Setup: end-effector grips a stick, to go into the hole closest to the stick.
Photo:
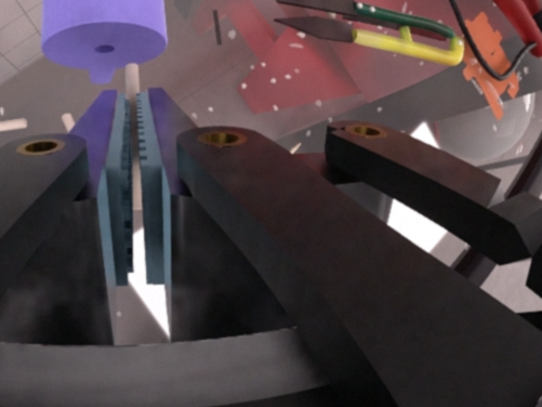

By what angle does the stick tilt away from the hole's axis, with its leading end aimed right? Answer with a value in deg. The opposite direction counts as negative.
0.9
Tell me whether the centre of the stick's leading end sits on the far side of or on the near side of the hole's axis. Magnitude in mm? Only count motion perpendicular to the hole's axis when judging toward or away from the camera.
3 mm to the near side
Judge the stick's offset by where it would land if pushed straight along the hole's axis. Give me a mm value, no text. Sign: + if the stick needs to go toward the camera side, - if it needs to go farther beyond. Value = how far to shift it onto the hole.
-3
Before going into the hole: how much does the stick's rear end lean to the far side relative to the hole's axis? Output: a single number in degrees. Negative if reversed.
-1.1
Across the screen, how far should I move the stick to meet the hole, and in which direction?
9 mm to the left
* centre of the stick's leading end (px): (131,64)
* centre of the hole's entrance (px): (104,49)
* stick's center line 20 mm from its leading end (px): (134,125)
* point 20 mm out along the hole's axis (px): (106,106)
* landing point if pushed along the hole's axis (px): (130,43)
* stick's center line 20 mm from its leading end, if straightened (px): (135,125)
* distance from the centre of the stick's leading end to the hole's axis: 9 mm
